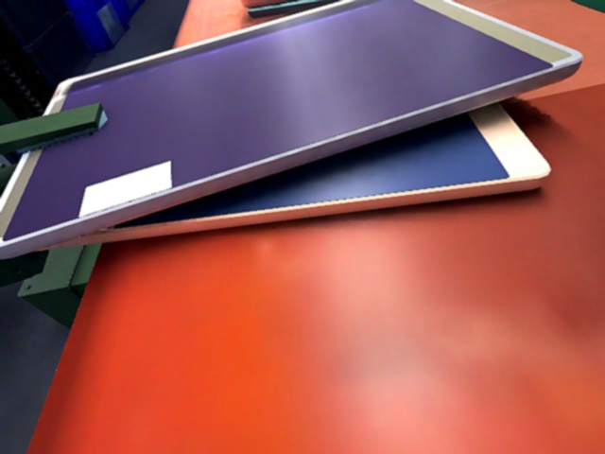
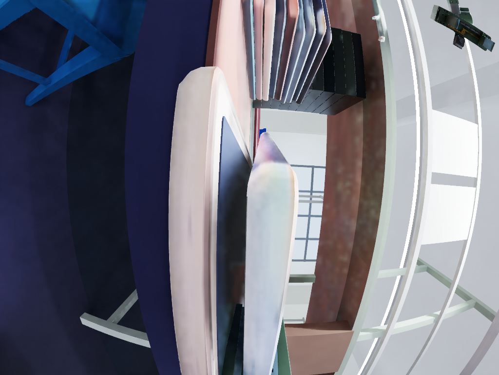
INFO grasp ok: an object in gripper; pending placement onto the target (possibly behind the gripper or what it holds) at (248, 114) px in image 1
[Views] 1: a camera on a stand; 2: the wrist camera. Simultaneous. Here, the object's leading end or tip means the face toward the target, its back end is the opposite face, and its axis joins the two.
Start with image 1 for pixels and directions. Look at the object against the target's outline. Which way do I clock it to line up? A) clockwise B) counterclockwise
A
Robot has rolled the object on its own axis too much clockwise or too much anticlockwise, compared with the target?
anticlockwise
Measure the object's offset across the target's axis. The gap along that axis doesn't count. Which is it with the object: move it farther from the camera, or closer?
Move it closer to the camera, 8.6 mm.
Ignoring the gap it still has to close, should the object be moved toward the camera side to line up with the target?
Yes
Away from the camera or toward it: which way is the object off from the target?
away
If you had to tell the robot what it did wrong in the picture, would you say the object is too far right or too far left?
I'd say it's too far right.
